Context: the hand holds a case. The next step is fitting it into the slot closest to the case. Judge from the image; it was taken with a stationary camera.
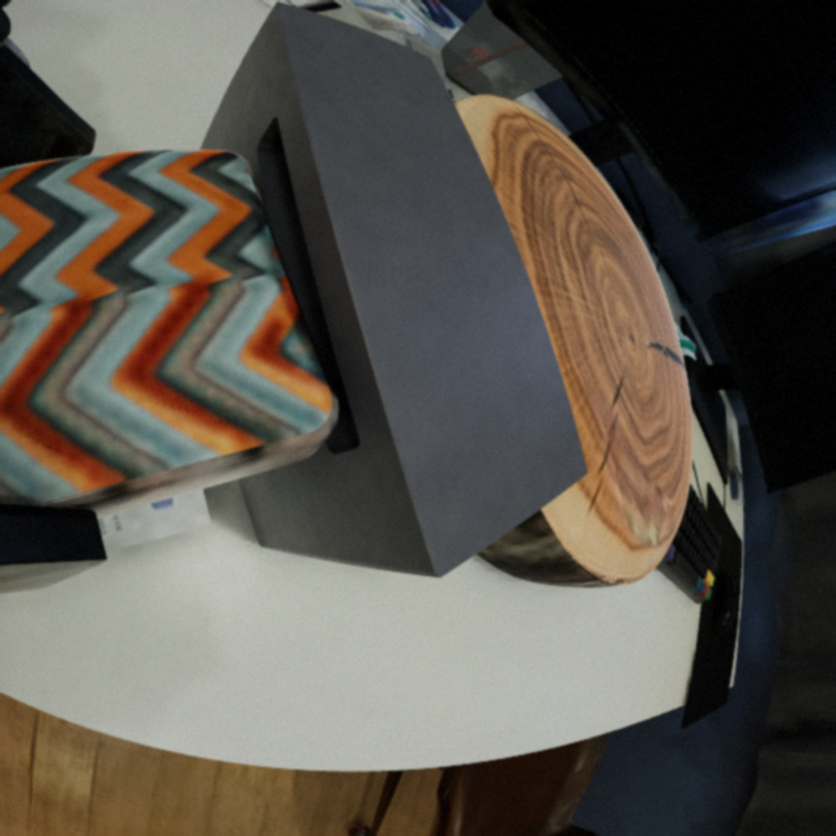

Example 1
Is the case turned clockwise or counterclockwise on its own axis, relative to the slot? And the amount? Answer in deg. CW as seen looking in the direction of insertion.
counterclockwise, 14.2 deg

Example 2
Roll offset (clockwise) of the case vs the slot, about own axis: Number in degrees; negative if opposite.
-14.2

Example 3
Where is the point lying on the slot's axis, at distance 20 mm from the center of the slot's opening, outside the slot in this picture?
(204, 269)

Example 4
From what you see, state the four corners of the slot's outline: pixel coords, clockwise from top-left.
(276, 113), (361, 447), (329, 455), (256, 147)

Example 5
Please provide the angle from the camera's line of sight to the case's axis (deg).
68.2 deg

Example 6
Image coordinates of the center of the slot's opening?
(294, 265)

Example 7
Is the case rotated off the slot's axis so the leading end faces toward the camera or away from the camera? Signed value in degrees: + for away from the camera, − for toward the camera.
-3.6

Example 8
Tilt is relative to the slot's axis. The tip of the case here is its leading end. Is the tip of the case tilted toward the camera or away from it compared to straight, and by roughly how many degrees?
Toward the camera, 3.6°

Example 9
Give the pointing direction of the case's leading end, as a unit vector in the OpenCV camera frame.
[0.76, -0.21, 0.62]

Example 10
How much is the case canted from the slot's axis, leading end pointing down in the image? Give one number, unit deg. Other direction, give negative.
-1.2

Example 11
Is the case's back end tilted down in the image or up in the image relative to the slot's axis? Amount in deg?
down, 1.2 deg

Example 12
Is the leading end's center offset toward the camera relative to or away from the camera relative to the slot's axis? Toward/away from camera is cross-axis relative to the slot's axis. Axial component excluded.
away

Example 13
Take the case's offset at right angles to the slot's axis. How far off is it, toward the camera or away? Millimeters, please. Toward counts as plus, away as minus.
-2.6 mm

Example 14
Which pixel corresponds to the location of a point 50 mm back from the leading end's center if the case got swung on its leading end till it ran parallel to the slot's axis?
(37, 297)

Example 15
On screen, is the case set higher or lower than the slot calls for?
lower

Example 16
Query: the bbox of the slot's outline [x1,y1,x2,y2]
[256, 113, 361, 455]

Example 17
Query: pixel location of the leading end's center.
(276, 271)

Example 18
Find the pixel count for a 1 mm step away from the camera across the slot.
2.2
